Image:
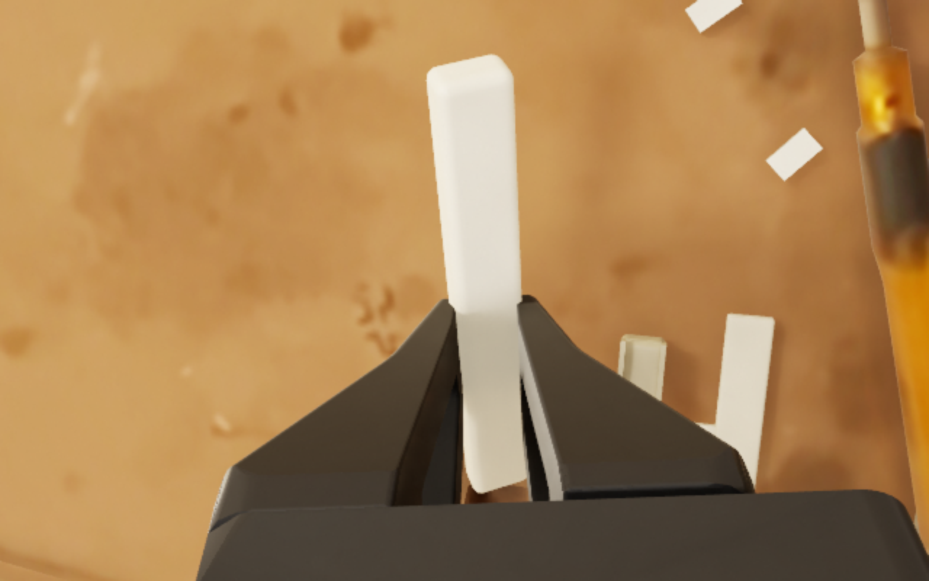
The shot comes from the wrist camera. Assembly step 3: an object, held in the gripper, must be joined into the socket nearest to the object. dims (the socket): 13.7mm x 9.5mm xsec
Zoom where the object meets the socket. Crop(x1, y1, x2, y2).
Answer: crop(320, 290, 610, 580)
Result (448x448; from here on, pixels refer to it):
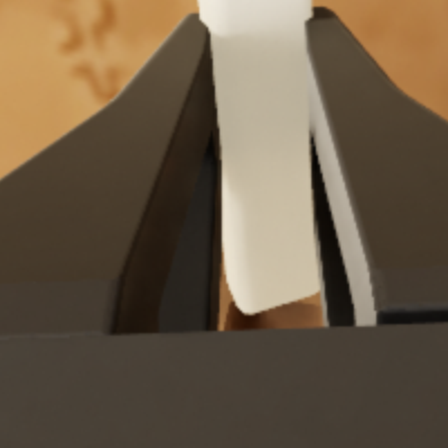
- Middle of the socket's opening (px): (274, 327)
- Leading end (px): (274, 288)
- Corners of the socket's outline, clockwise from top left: (231, 293), (328, 306), (318, 363), (218, 349)
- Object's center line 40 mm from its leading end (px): (259, 66)
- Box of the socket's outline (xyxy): [218, 293, 328, 363]
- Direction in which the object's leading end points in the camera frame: [0.07, 0.75, 0.66]
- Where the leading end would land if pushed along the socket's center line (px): (276, 348)
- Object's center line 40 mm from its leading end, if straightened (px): (267, 68)

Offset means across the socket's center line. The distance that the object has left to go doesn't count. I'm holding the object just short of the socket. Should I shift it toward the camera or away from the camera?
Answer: I should shift it away from the camera.

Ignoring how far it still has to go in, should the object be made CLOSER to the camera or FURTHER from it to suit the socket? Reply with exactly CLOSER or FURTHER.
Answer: FURTHER

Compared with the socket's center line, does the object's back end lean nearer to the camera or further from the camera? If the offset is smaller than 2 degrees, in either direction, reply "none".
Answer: none

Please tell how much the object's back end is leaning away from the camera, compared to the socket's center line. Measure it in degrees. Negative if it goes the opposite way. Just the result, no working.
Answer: +1

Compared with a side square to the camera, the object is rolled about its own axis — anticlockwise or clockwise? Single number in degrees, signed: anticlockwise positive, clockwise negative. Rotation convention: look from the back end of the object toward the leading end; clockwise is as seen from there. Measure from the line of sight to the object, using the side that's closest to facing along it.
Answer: +16

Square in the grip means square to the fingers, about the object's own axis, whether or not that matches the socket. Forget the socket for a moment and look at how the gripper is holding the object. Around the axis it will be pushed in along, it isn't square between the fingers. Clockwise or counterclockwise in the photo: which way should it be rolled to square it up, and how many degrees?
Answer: clockwise, 18 degrees

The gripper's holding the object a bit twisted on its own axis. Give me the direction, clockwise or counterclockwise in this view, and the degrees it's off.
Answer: Counterclockwise, 18°

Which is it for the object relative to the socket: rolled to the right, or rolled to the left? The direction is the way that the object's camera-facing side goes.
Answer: Right

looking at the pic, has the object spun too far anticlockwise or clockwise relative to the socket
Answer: anticlockwise
